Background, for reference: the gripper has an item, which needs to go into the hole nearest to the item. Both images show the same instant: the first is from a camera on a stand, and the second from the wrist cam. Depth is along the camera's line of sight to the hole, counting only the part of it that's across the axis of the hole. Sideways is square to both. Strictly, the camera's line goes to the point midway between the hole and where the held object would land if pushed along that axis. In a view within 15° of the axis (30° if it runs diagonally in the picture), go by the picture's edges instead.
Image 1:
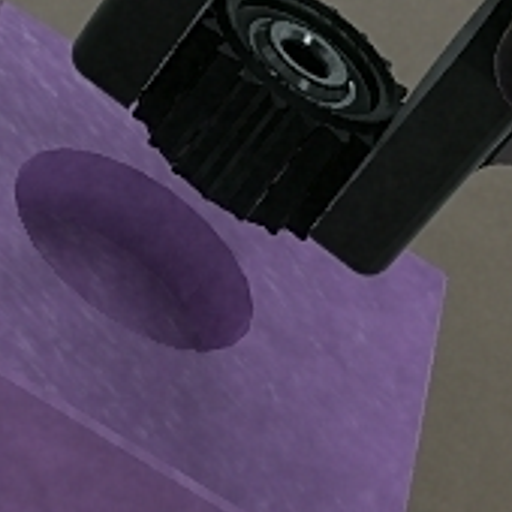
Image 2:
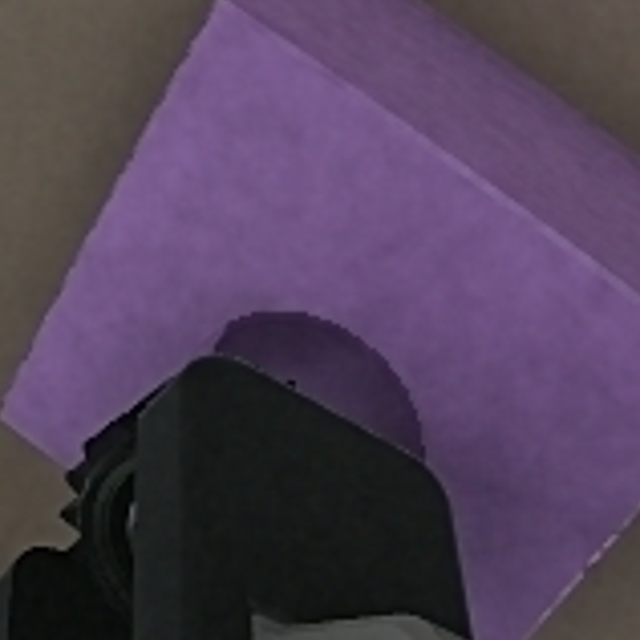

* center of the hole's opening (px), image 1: (134,248)
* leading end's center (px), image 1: (230,155)
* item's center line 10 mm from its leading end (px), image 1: (301,63)
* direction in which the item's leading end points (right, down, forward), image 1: [-0.54, 0.72, 0.43]
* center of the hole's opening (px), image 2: (294,439)
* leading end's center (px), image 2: (249,486)
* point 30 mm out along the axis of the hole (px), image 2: (125,616)
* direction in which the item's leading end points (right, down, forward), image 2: [0.39, -0.41, 0.83]
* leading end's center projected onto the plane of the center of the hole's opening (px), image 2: (306,427)
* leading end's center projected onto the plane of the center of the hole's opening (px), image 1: (150,260)
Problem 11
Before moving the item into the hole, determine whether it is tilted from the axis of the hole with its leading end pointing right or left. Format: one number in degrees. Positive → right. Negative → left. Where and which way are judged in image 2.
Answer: 1.5
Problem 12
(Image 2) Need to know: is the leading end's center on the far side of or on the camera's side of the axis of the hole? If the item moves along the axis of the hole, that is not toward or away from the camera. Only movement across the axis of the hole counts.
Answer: camera's side
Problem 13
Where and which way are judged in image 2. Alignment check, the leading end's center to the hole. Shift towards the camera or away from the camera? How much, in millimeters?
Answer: 1.6 mm away
